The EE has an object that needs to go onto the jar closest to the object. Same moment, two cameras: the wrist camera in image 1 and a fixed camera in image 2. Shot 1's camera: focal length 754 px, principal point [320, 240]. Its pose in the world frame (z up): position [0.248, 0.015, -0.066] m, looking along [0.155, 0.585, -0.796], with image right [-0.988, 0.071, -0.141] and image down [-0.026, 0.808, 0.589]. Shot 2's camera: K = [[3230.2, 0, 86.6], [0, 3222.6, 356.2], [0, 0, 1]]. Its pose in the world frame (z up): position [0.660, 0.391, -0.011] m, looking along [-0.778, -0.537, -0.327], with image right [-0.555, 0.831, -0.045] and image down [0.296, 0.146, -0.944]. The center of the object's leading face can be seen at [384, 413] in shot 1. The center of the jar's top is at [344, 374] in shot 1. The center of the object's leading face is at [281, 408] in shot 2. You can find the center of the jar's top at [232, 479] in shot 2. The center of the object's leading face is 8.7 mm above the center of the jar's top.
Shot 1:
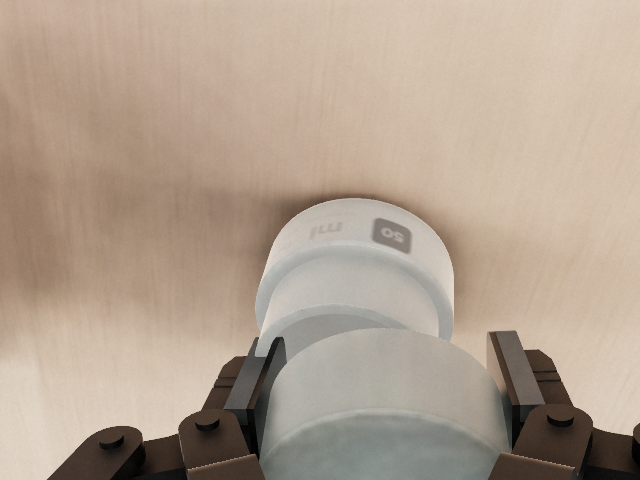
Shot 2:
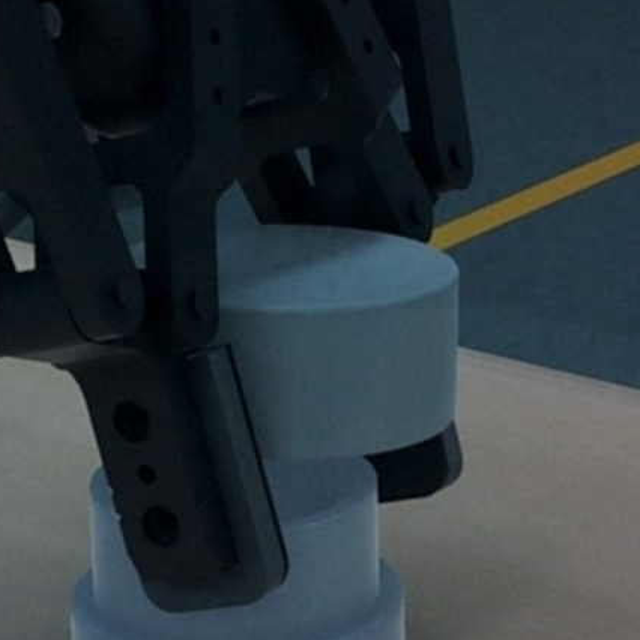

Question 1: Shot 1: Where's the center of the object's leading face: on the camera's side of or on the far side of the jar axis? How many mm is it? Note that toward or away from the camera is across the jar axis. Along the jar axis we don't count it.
Far side, 1.7 mm
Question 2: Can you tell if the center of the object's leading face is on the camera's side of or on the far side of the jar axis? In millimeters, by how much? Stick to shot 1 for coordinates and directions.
Far side, 1.7 mm
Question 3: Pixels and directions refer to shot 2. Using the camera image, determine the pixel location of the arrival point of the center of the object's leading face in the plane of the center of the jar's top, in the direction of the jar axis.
[282, 461]
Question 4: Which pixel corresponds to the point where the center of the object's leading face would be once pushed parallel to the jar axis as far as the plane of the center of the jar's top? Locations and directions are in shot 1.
[386, 385]
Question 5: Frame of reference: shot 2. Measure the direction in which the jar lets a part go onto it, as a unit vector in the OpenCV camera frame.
[0.05, 0.94, 0.33]
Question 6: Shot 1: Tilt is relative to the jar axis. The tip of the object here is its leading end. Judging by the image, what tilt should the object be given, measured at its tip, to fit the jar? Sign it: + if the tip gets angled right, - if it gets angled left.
4°
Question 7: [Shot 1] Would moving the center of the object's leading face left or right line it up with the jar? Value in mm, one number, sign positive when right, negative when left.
-10.4
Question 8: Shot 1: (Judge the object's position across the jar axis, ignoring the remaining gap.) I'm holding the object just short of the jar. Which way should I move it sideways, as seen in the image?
Left.
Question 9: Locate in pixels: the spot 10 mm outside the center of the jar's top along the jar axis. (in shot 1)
[339, 406]
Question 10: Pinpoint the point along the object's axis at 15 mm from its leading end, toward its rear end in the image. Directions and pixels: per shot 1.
[384, 467]
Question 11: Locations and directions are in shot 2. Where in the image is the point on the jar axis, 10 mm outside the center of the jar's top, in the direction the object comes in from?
[230, 417]
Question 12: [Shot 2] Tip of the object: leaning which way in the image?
Left
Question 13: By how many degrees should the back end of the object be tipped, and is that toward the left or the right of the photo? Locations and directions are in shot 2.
2°, toward the left.
